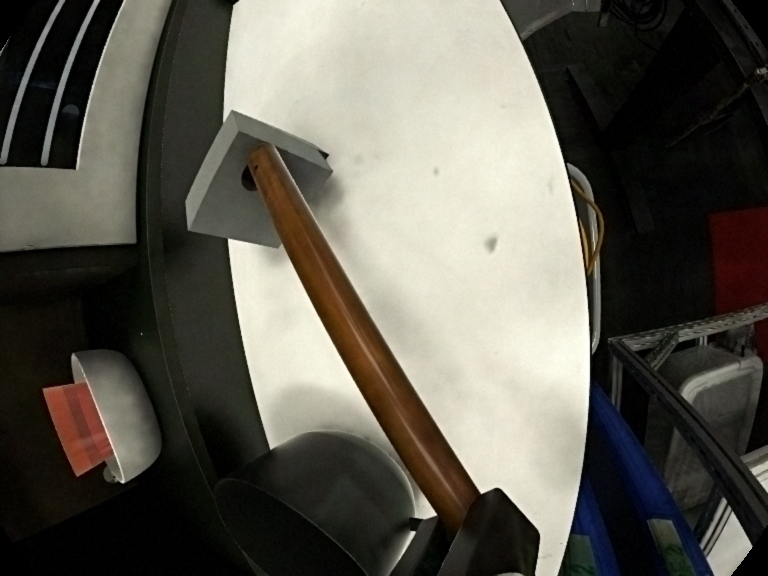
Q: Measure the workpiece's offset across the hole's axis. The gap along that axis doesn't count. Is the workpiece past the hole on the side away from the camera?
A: No

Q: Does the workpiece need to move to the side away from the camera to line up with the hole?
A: Yes

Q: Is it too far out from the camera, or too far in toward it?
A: Too far in toward the camera, 10.6 mm.

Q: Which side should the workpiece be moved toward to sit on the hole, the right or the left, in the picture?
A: left

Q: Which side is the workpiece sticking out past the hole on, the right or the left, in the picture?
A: right

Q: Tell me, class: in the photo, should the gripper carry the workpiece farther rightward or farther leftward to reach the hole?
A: It should carry it farther leftward.
